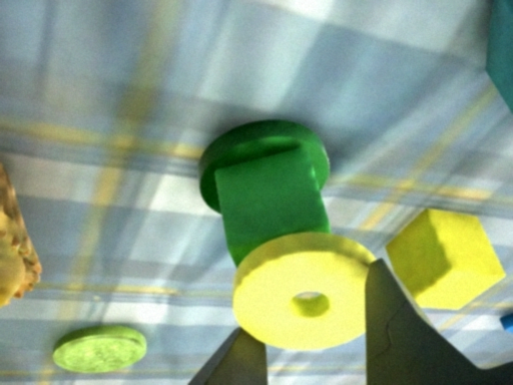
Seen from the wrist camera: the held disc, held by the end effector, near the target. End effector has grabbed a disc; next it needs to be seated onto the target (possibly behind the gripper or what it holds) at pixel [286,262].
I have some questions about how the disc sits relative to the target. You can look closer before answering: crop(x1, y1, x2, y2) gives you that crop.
crop(170, 105, 450, 385)
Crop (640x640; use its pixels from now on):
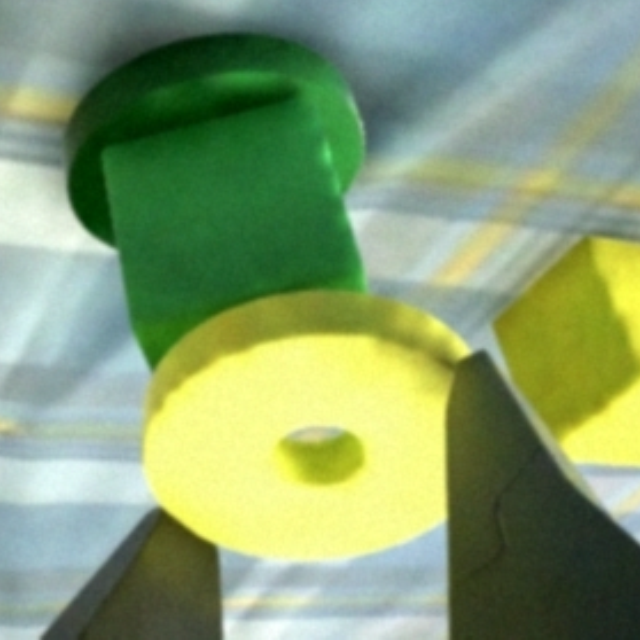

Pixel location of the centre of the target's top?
[264, 358]

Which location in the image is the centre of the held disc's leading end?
[313, 410]

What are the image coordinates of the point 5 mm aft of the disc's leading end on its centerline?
[316, 440]

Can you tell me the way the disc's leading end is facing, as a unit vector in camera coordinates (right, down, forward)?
[-0.02, -0.64, 0.77]

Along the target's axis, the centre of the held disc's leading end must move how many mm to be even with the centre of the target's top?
8.1 mm

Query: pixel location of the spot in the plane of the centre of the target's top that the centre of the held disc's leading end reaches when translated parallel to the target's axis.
[299, 356]

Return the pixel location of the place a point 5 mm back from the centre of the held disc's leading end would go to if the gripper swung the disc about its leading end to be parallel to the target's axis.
[321, 444]

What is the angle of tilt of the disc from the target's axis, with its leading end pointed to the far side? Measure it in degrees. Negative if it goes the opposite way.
14

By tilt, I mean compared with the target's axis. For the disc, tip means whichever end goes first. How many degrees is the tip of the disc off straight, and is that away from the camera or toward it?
14°, away from the camera

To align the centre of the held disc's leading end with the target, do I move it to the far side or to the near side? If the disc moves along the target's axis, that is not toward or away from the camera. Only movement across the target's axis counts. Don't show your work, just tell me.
near side

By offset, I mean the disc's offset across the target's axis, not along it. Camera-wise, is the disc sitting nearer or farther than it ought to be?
farther

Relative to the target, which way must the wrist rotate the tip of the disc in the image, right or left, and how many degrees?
Left, 6 degrees

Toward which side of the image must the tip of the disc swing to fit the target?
Left
